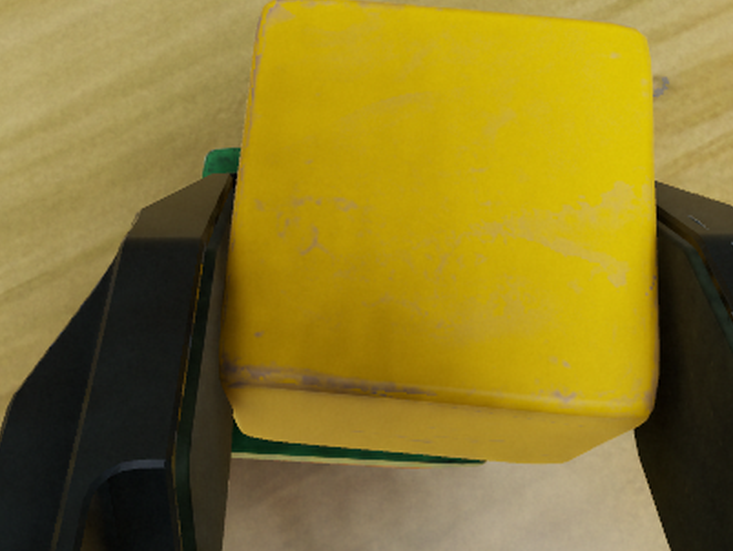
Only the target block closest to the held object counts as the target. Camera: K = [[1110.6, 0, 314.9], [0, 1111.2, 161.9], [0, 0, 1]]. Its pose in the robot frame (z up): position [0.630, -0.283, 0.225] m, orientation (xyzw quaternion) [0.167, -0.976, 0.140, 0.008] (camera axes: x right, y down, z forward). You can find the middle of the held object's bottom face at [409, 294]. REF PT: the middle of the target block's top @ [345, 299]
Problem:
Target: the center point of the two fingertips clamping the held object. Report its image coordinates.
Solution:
[417, 187]
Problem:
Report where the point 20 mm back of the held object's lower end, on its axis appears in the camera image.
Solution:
[425, 249]
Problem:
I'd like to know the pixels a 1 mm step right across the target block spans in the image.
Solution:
7.6
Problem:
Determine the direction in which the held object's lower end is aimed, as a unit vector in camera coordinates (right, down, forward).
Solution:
[-0.01, 0.36, 0.93]
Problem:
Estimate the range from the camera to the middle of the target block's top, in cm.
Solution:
14.6 cm
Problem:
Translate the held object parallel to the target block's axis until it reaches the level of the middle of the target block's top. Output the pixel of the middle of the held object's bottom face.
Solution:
[406, 297]
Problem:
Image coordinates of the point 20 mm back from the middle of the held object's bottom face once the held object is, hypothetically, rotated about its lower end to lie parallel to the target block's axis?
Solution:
[435, 266]
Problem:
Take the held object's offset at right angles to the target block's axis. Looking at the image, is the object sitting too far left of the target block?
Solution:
No
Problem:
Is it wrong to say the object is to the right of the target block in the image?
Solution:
No
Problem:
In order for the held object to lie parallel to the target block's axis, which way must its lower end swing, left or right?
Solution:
Left
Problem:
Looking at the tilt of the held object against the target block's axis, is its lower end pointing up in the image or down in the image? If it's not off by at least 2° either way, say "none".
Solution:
Down
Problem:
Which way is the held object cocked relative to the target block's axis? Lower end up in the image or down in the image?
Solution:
Down
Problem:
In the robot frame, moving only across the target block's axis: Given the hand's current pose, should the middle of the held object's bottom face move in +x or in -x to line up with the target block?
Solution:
+x
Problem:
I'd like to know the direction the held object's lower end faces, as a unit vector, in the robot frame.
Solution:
[-0.08, 0.07, -0.99]
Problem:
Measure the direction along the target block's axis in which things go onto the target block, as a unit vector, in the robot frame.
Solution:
[0.00, 0.00, -1.00]
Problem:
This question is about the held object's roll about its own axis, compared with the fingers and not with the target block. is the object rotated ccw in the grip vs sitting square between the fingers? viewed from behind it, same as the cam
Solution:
no
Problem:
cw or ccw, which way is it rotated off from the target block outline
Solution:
cw
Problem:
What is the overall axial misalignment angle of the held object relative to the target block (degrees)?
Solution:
6
